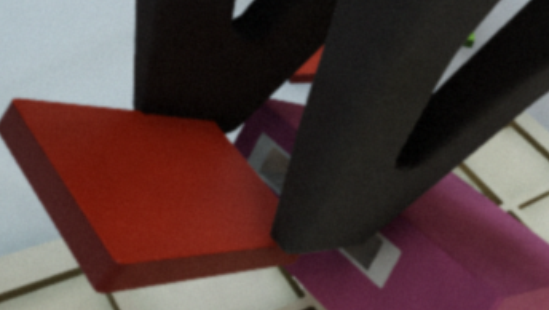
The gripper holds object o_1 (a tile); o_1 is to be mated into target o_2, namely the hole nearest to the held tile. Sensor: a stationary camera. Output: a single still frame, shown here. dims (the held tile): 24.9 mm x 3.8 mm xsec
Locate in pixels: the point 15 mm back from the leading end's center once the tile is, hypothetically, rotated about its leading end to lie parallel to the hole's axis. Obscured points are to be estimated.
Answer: (142, 182)

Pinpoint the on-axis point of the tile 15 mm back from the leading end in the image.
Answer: (145, 188)

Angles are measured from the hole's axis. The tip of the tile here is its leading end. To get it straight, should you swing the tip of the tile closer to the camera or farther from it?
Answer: closer

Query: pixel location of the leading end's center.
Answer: (252, 186)

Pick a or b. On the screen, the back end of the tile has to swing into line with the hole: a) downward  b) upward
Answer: b

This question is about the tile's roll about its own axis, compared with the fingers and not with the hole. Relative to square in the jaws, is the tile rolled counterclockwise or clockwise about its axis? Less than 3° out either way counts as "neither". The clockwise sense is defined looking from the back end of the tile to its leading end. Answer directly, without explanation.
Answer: Clockwise

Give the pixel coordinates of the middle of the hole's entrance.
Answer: (317, 204)

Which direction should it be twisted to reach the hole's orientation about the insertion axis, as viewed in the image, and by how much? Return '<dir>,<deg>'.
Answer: counterclockwise,9

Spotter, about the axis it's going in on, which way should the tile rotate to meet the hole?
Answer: Counterclockwise

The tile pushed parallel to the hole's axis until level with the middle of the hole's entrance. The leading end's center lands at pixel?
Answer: (304, 189)

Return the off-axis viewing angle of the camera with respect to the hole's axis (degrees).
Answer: 44

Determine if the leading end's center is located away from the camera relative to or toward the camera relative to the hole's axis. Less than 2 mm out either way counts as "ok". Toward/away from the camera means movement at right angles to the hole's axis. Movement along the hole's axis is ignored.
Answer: Away

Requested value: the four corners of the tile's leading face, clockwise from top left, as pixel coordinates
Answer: (211, 117), (313, 240), (296, 264), (197, 139)
